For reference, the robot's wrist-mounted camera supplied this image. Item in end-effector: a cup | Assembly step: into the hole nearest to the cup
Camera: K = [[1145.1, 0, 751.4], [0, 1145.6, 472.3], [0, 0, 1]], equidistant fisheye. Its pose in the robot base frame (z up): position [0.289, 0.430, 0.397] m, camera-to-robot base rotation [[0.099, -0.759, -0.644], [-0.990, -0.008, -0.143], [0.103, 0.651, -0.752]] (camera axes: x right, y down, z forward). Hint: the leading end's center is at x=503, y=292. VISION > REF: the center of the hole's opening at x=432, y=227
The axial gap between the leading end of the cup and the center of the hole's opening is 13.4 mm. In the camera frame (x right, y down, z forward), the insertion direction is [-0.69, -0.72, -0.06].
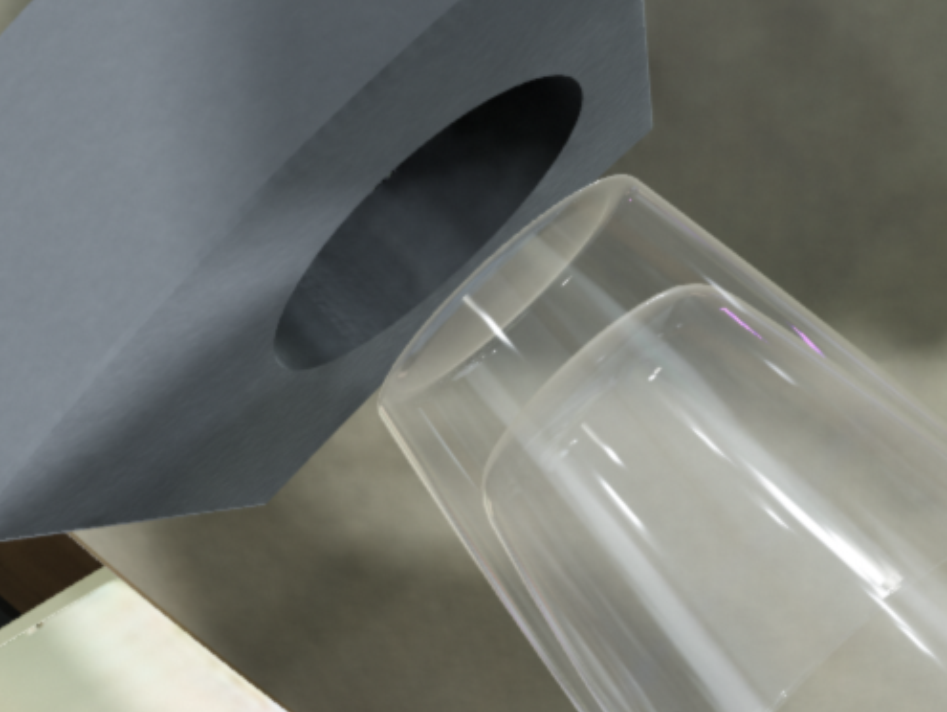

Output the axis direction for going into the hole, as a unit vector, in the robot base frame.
[0.52, 0.70, -0.50]
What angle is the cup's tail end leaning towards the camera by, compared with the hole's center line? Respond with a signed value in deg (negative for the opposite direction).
-1
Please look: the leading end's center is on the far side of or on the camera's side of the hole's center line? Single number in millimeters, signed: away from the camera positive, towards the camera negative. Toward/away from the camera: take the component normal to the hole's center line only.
4.2
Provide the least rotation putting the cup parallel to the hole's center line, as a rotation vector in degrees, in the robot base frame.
[0, 1, 1]
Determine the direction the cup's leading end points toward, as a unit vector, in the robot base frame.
[0.53, 0.69, -0.49]
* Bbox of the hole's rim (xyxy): [273, 76, 581, 370]
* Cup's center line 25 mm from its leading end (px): x=619, y=417
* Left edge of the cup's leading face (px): x=378, y=412
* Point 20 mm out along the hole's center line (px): x=524, y=325
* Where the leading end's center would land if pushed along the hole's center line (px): x=442, y=228
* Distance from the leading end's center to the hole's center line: 4.3 mm
